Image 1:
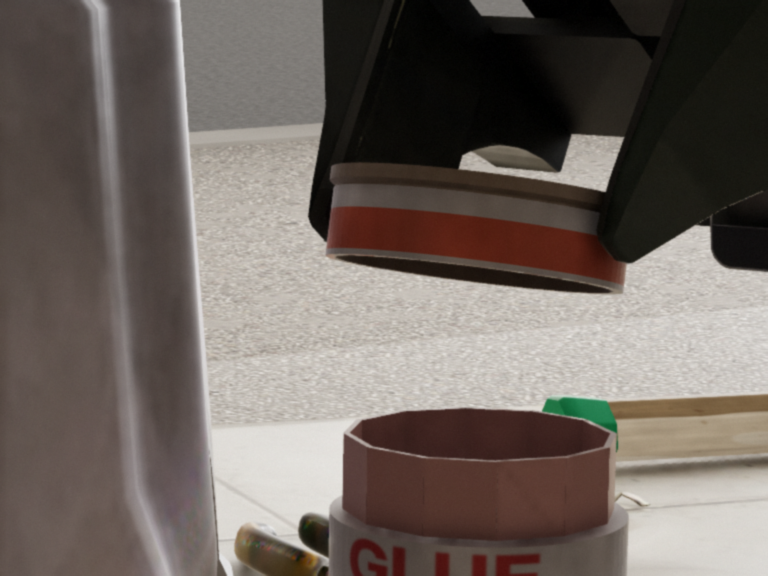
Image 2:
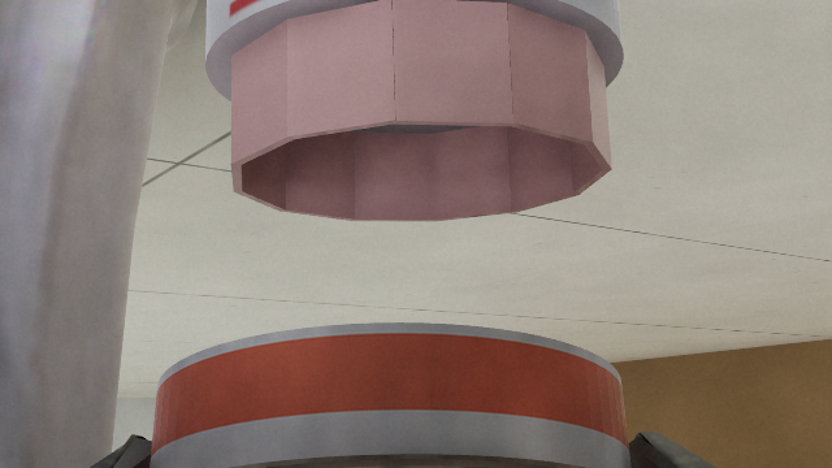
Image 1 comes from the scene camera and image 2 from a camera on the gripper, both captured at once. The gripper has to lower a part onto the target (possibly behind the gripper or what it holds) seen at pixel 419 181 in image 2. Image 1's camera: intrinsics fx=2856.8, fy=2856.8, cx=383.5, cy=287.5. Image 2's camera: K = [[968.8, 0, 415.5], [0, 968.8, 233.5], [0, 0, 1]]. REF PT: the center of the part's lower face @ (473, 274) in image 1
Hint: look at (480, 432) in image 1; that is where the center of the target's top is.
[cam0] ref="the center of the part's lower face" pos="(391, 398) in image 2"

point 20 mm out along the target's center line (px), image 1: (482, 344)
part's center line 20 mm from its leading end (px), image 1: (484, 186)
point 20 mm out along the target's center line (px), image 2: (423, 303)
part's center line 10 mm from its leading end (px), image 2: (392, 465)
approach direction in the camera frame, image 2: [-0.03, -0.98, 0.21]
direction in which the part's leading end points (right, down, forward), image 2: [-0.02, -0.91, 0.42]
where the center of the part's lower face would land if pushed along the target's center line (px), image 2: (386, 174)
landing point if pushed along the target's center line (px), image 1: (470, 426)
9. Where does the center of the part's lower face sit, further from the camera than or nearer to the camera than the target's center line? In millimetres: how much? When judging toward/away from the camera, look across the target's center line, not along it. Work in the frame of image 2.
nearer, 4.6 mm
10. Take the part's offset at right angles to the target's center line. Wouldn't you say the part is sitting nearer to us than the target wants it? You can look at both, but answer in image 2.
Yes
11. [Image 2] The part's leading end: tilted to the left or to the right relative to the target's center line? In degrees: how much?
0°
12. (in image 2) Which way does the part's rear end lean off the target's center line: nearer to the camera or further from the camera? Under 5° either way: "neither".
nearer
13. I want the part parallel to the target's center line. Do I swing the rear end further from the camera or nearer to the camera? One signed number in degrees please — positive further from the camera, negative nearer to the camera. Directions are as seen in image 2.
13
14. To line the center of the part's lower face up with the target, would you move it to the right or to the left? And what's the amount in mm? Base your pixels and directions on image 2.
right, 5.3 mm
